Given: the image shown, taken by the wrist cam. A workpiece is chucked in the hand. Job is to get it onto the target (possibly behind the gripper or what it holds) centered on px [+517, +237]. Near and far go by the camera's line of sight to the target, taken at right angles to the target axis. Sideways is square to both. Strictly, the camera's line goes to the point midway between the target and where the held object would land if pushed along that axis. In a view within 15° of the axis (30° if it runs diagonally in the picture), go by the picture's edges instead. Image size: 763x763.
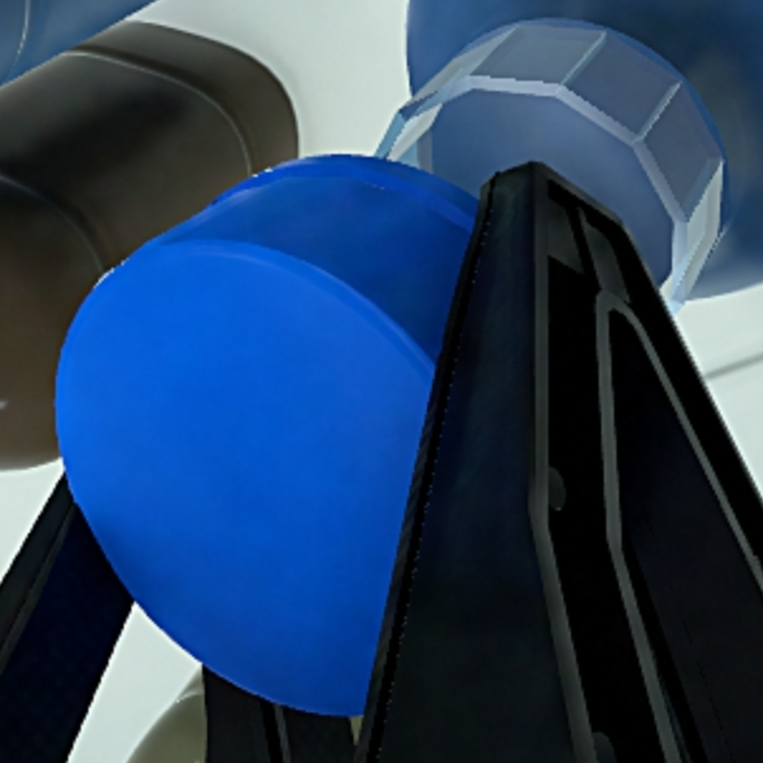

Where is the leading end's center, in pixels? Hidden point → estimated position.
(373, 391)
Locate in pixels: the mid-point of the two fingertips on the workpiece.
(342, 311)
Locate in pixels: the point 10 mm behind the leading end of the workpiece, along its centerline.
(316, 441)
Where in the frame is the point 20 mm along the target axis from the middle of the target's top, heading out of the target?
(443, 335)
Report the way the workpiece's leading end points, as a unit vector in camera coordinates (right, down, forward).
[0.48, -0.34, 0.81]
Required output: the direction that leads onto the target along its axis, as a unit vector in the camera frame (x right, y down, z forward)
[0.44, -0.48, 0.76]
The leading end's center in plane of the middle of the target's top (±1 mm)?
No
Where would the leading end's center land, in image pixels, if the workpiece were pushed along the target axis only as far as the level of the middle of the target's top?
(493, 238)
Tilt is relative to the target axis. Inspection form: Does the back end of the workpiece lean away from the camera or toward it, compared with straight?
The back end leans 6° toward the camera.
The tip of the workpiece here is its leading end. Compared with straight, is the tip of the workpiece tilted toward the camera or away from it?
The tip is tilted 6° away from the camera.
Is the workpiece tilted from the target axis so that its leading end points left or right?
Right
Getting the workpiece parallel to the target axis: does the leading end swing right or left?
Left
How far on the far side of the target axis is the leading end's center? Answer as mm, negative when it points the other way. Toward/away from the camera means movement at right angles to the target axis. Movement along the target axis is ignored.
1.9
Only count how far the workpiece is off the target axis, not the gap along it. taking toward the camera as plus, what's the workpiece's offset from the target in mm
-1.9 mm
